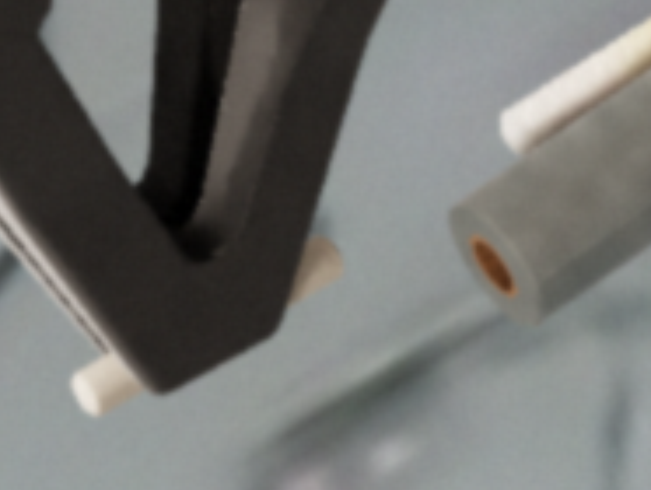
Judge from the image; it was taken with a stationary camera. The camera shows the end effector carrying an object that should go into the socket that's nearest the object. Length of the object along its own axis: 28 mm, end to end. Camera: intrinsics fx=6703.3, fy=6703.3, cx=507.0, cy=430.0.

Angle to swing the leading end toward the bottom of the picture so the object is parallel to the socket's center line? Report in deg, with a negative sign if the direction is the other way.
-4
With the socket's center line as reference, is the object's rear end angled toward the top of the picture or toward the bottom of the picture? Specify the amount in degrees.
4° up
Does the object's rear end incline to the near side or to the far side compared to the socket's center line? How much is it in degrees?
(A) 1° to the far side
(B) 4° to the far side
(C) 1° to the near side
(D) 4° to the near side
D
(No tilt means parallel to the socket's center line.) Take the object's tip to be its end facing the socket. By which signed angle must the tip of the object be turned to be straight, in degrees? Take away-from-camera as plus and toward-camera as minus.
-4°
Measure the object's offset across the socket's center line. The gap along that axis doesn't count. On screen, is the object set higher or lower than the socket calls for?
higher
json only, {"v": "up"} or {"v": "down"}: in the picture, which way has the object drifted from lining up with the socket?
{"v": "up"}
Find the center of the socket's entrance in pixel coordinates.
(493, 266)
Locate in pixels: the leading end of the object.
(332, 254)
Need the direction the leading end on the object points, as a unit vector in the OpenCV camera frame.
[0.80, -0.47, 0.37]
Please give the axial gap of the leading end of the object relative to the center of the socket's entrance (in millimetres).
12.6
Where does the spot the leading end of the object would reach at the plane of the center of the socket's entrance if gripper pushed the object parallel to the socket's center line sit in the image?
(438, 181)
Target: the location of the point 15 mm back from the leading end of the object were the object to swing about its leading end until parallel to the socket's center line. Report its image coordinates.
(203, 342)
